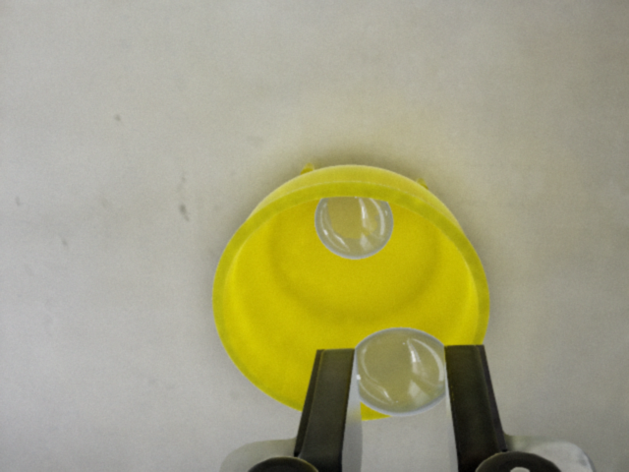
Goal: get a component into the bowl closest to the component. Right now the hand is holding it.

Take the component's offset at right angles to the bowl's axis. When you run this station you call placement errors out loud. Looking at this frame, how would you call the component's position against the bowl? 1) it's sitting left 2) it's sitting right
2

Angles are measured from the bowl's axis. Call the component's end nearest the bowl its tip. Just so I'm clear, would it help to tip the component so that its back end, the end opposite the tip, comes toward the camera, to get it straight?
Yes

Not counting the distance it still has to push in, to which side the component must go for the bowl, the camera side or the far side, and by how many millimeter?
To the far side, 1 mm.

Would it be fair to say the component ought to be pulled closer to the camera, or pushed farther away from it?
pushed

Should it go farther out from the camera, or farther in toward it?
Farther out from the camera, 1 mm.
